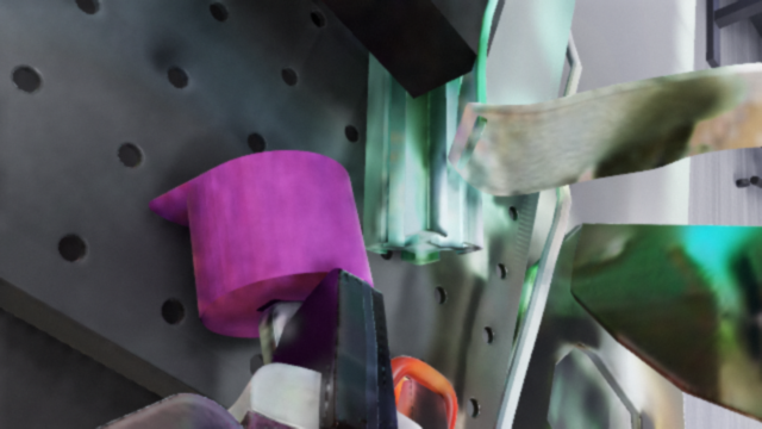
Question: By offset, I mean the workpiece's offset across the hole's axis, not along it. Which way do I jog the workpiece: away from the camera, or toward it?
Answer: away
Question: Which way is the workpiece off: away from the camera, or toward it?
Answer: toward
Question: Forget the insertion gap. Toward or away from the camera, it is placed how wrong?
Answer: Too much toward the camera
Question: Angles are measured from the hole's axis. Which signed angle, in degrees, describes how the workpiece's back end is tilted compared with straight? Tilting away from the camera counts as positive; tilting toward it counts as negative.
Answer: +6°
